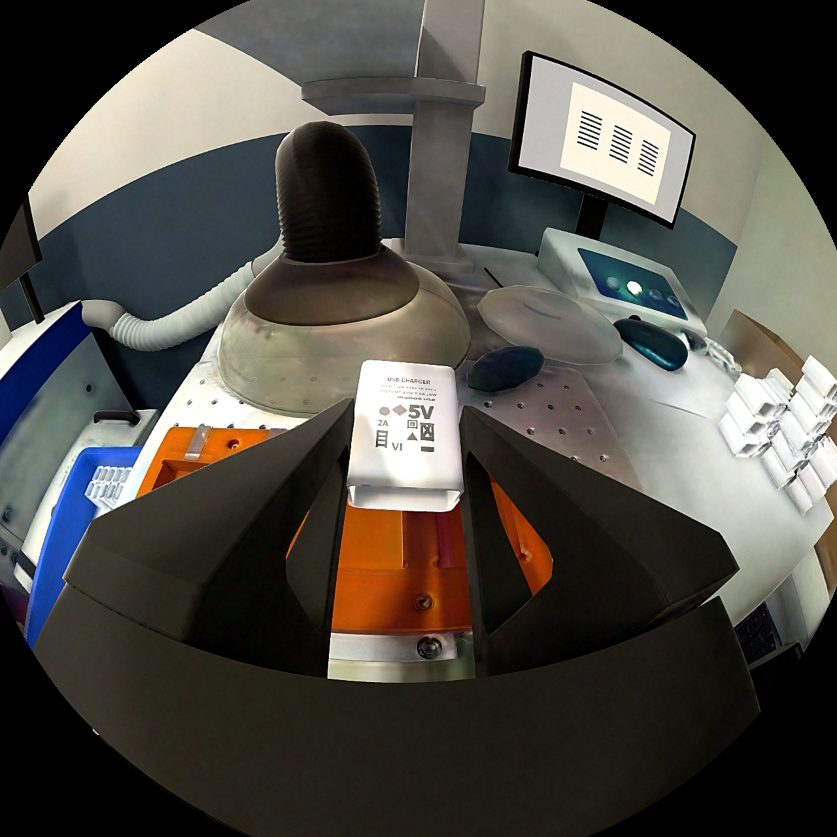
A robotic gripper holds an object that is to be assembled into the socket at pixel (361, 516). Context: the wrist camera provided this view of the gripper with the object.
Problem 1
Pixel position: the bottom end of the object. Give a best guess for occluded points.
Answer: [402, 449]
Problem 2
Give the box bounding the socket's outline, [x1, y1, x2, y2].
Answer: [311, 470, 407, 569]
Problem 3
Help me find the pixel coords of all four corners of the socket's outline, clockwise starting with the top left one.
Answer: [324, 470], [405, 471], [407, 569], [311, 565]
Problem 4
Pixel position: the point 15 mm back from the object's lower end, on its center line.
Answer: [405, 429]
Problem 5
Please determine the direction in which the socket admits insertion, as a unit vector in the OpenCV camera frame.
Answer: [-0.07, 0.70, 0.71]
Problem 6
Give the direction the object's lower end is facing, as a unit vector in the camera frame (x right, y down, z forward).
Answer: [-0.12, 0.53, 0.84]
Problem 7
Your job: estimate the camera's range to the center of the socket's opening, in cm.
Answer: 13.6 cm
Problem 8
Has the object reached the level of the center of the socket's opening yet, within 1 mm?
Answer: No
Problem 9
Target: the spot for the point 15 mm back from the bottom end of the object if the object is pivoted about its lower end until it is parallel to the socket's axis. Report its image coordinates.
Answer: [403, 421]
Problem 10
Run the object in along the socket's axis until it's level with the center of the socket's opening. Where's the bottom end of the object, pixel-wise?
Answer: [400, 494]
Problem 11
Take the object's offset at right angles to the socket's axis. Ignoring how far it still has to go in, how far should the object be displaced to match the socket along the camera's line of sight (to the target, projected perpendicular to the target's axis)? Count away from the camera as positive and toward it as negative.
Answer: -10 mm
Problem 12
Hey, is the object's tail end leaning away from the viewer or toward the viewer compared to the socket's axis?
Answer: Toward
